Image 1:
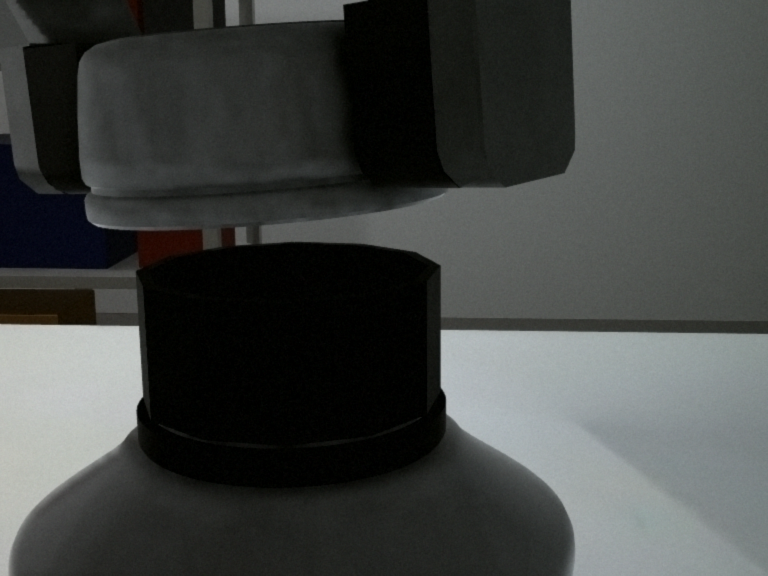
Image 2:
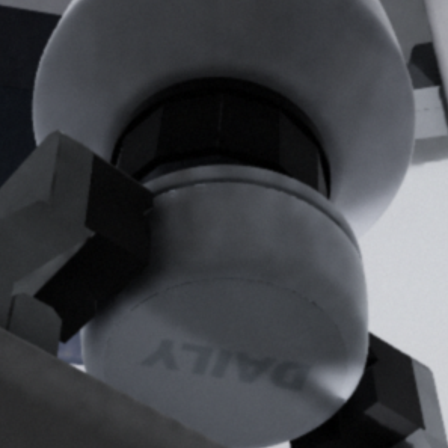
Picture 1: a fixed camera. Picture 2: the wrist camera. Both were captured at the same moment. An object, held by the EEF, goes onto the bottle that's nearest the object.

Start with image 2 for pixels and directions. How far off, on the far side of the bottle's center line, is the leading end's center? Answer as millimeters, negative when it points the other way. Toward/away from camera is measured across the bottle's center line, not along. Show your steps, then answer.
Image 2: leading end at (224, 275), bottle at (215, 244)
Image 1: leading end at (270, 205), bottle at (288, 267)
Let g be the gap along the axis, d the offset away from image 2's camera, and s the offset to the right in image 2
s ≈ 1.8 mm
In image 2 it looks 4.4 mm out along the axis: 0.61 g + 0.79 d - 0.01 s = 4.4
In image 1 it looks 7.1 mm out along the axis: 0.98 g + 0.19 d + 0.02 s = 7.1
Solving: g = 7.2 mm, d = 0.0 mm
Answer: 0.0
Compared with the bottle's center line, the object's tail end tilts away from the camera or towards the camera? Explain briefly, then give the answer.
Leading end at (224, 275)
10 mm back along its center line: (225, 323)
If it were straight, that would be at (220, 320)
The difference has a component of 2.1 px away from the camera
At about 5.4 px/mm, that's 2.1 / 5.4 = 0.4 mm
Its tail end leans asin(0.4 / 10) = 2° that way, so its leading end points towards the camera
Answer: Away
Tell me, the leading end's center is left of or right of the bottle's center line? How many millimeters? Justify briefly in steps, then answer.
Leading end at (224, 275), bottle at (215, 244)
Gap along the axis ≈ 7.1 mm
Pushed straight on, it lands at (227, 245)
Its miss has a component of 12.1 px right
Scale that way ≈ 6.65 px/mm
Offset = 12.1 / 6.65 = 1.8 mm
Answer: Right, 1.8 mm
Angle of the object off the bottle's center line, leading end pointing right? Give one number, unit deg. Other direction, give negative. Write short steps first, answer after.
Leading end at (224, 275)
10 mm back along its center line: (225, 323)
If it were straight, that would be at (220, 320)
The difference has a component of 4.9 px right
At about 7.22 px/mm, that's 4.9 / 7.22 = 0.7 mm
Its tail end leans asin(0.7 / 10) = 4° that way, so its leading end points left
Answer: -4
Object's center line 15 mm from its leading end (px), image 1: (258, 70)
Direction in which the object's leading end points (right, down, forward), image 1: [0.07, 0.98, 0.17]
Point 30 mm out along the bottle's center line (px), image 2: (201, 384)
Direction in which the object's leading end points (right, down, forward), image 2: [-0.05, -0.67, 0.74]
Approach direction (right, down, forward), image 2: [0.01, -0.64, 0.77]
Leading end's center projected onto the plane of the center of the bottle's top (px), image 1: (272, 267)
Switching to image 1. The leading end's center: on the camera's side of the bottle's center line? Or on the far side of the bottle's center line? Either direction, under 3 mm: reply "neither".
neither
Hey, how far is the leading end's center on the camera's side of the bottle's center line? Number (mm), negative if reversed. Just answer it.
-0.3
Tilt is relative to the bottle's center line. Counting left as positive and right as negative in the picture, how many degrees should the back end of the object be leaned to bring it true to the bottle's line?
-4°
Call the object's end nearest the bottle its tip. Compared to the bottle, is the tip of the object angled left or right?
Right.
